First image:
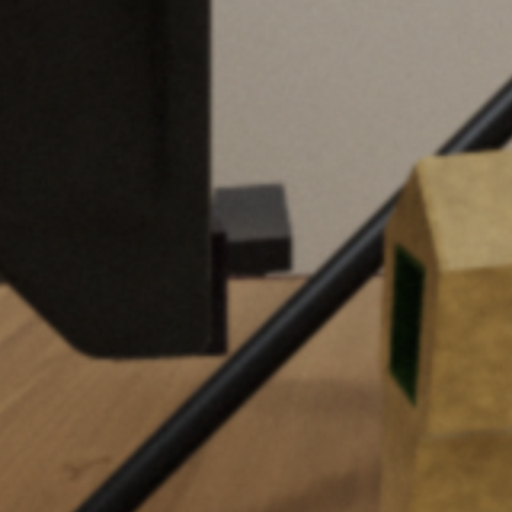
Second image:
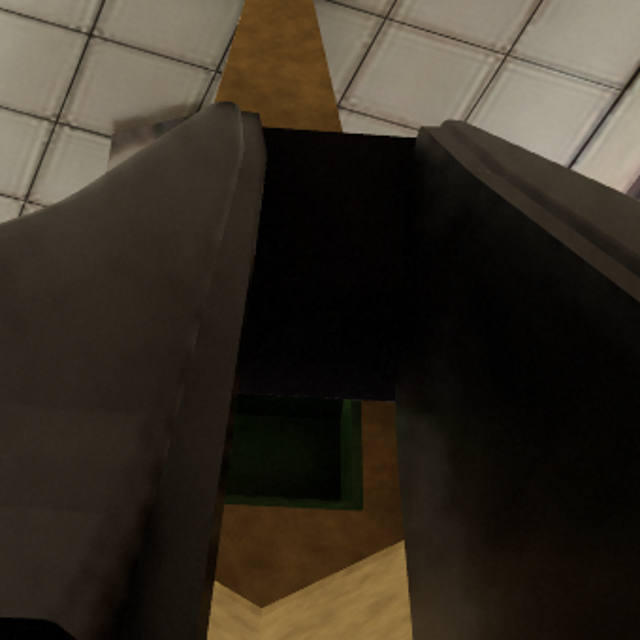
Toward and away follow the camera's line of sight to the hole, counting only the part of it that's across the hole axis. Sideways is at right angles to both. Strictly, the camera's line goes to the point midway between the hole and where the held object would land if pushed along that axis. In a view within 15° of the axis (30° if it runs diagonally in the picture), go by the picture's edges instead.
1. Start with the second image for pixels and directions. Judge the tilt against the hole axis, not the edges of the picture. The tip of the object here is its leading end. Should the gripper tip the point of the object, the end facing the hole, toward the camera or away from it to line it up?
Toward the camera

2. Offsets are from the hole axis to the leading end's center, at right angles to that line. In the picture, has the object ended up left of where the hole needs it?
No

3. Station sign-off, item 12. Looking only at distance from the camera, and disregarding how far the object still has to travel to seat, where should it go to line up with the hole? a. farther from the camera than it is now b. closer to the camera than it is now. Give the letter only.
a
